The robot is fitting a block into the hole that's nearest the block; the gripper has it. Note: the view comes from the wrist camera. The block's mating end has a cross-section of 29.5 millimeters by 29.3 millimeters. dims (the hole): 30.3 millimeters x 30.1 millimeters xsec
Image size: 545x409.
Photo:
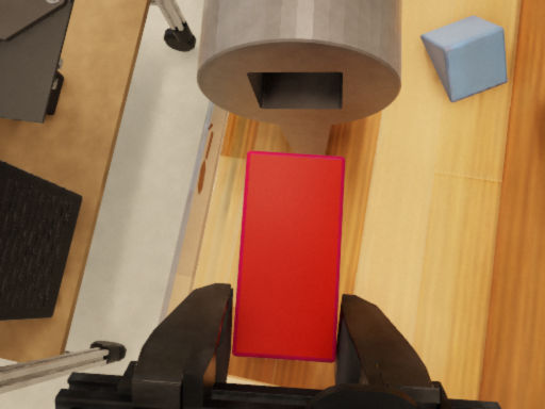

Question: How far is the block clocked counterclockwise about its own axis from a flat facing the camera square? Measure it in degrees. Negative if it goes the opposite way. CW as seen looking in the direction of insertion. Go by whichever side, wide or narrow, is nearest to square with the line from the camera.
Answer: -2

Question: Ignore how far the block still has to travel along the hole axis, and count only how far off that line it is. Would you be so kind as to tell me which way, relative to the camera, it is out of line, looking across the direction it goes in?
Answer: Toward the camera

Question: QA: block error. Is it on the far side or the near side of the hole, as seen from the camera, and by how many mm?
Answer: Near side, 2.7 mm

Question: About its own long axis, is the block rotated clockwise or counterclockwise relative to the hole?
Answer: Clockwise

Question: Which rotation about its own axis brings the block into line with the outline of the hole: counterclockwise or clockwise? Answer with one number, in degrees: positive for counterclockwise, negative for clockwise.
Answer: 8

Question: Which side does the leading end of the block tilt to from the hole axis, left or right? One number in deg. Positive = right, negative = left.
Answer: 1

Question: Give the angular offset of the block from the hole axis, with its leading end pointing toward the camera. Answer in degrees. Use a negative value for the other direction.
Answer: 4

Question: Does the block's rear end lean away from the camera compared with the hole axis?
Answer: Yes
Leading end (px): (294, 162)
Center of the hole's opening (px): (297, 92)
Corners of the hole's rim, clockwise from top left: (246, 72), (342, 71), (342, 109), (260, 108)
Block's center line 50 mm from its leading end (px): (284, 318)
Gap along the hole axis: 25.7 mm
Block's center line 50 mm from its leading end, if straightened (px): (286, 319)
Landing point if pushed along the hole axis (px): (298, 88)
